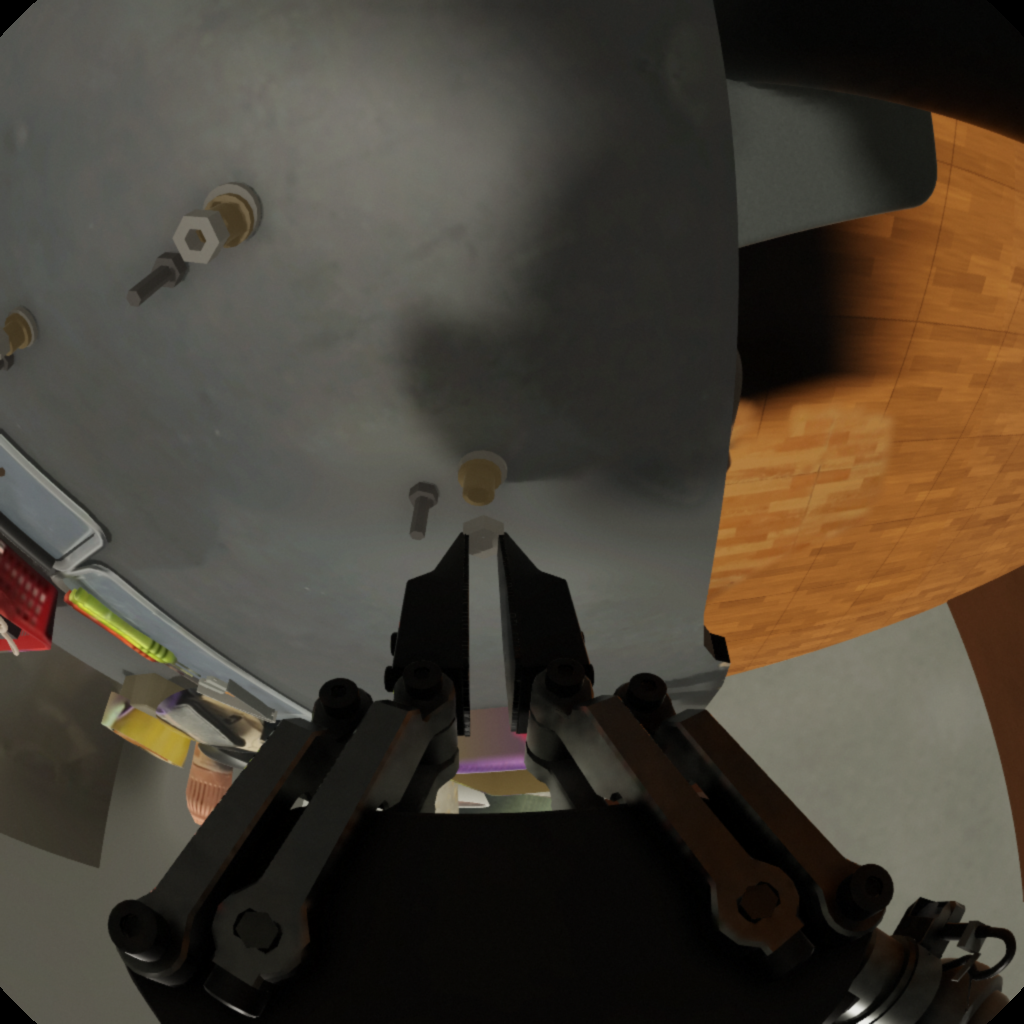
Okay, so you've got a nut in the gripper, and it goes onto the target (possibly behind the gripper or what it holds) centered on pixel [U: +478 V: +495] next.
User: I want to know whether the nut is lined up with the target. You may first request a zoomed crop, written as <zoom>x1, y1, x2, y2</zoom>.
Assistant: <zoom>420, 450, 540, 570</zoom>
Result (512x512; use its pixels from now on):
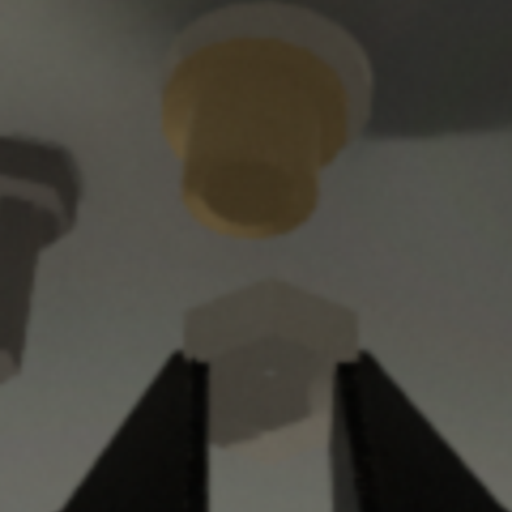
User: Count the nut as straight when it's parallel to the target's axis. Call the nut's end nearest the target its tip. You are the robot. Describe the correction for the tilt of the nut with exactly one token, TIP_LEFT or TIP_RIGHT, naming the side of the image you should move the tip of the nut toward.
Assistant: TIP_RIGHT
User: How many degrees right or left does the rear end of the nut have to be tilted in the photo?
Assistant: 3° left.
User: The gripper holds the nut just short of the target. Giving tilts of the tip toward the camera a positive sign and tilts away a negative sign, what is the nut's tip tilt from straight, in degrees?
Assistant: -4°
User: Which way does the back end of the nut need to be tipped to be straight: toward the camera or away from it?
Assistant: The back end needs to be tipped away from the camera.
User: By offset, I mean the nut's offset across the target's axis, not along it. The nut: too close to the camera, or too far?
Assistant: Too close
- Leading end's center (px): x=269, y=345
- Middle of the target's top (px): x=249, y=193
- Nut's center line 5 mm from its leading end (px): x=270, y=402
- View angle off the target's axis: 47°
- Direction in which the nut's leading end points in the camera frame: [-0.06, -0.71, 0.70]
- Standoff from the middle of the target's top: 0.0152 m
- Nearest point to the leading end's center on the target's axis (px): x=238, y=360
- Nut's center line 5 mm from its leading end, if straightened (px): x=266, y=405
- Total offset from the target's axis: 0.0027 m
